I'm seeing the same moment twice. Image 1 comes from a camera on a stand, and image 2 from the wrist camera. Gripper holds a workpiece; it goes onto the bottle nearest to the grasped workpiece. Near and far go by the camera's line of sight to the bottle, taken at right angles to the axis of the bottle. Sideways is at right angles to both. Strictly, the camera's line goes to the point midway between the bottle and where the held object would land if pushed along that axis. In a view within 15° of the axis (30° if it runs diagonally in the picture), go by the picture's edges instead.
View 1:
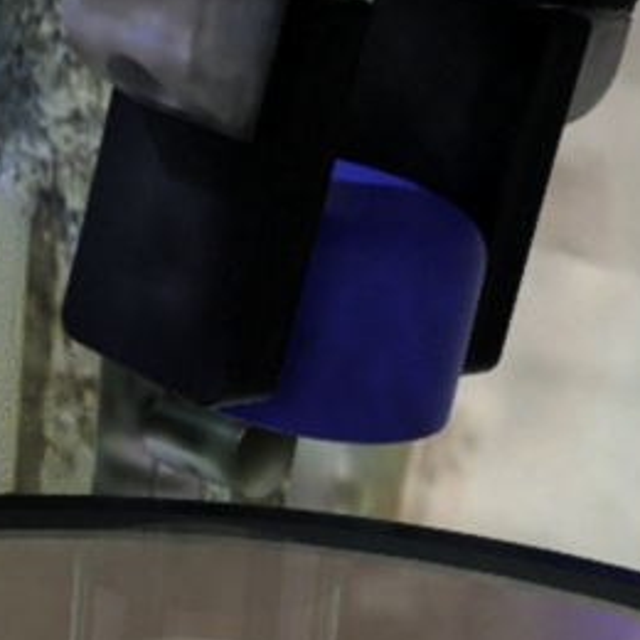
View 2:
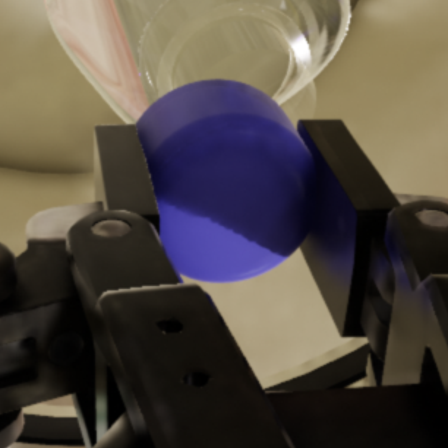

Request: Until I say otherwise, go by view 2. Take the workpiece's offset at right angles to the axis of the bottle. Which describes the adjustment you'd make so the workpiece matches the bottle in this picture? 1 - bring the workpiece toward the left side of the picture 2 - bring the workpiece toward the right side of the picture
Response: 2
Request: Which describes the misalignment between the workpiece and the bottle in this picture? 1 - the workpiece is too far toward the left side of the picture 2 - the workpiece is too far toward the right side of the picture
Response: 1
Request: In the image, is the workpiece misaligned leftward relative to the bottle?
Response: Yes
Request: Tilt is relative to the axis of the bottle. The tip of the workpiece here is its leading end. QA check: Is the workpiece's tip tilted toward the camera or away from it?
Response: The tip is tilted 8° away from the camera.
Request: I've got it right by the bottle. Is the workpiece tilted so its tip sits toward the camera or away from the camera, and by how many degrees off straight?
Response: Tip away from the camera, 8°
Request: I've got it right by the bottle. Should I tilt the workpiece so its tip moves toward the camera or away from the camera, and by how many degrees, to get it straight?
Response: Tip toward the camera, 8°
